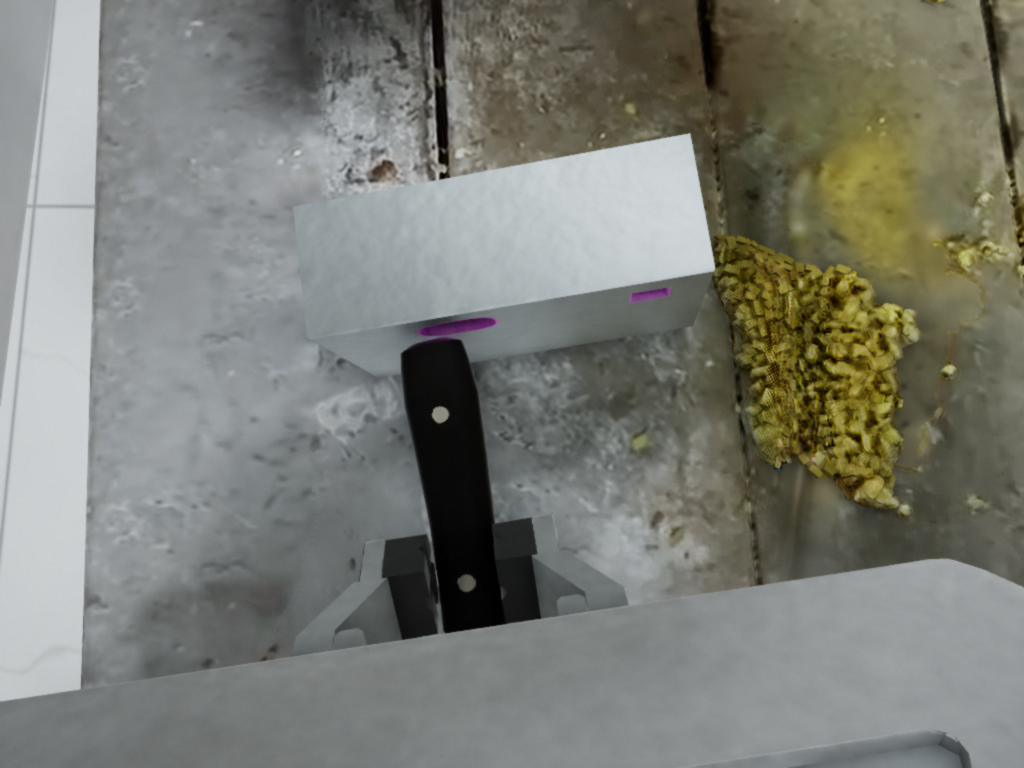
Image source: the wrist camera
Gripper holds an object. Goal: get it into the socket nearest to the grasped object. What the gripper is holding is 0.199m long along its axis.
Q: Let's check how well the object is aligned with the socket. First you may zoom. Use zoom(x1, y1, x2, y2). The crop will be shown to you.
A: zoom(290, 210, 620, 540)
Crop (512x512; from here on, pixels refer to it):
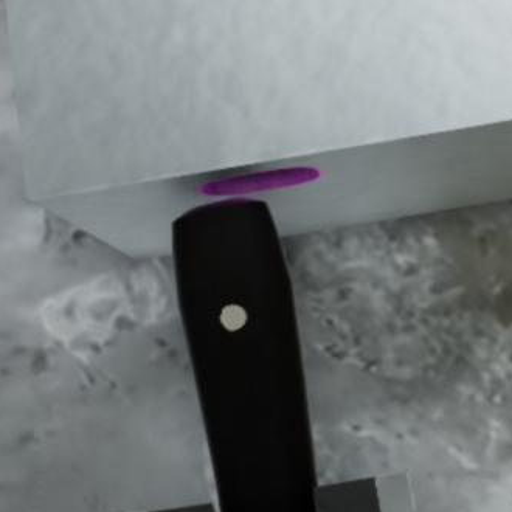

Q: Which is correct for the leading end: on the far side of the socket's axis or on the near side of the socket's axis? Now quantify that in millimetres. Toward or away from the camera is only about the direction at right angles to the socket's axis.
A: 0 mm

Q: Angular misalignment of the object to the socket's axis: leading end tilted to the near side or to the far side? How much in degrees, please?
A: near side, 1°

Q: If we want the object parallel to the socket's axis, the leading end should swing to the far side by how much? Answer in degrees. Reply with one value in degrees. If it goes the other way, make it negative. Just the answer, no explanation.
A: 1

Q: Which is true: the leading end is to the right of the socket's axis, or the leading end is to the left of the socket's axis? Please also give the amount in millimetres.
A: left, 6 mm

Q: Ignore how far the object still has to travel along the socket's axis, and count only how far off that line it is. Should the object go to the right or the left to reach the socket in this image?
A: The right
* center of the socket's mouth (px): (260, 181)
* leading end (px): (222, 202)
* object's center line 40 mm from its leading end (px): (257, 450)
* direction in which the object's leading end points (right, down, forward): [-0.15, -0.98, 0.14]
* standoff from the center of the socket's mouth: 3 mm
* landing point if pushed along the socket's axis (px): (220, 187)
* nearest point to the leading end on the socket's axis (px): (262, 197)
